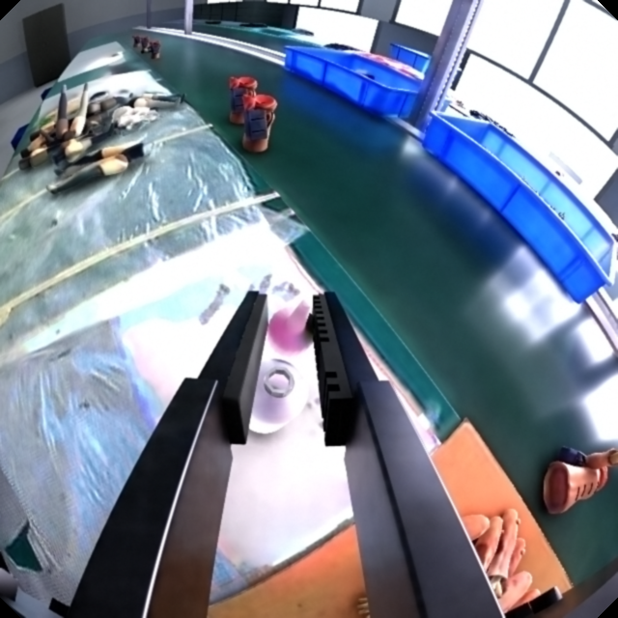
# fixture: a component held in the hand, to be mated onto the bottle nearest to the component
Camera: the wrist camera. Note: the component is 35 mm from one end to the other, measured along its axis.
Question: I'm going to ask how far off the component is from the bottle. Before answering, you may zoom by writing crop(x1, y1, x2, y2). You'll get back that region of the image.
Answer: crop(160, 220, 370, 430)
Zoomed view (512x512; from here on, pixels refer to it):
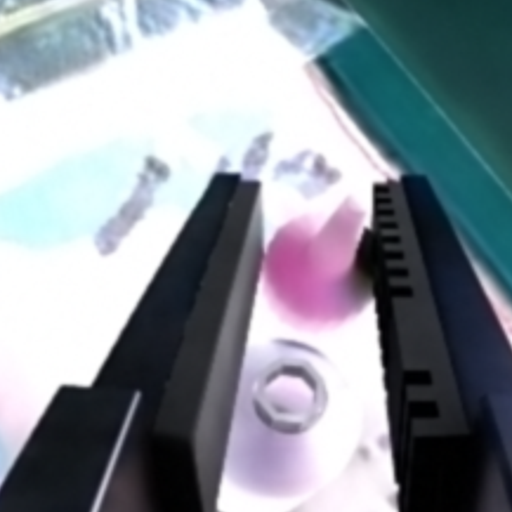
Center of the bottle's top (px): (290, 389)
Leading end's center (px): (314, 281)
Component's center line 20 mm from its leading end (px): (333, 241)
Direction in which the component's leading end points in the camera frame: [-0.18, 0.32, 0.93]
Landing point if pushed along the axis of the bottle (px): (299, 348)
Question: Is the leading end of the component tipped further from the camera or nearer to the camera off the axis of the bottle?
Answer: Further
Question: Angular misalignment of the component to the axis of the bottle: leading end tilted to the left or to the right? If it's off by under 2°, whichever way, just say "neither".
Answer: Left
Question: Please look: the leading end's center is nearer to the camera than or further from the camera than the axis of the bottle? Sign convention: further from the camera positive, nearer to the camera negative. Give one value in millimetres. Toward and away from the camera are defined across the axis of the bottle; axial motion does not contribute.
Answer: 8.1
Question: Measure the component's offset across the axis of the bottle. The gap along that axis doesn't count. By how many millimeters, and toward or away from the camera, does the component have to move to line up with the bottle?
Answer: 8.1 mm toward the camera.
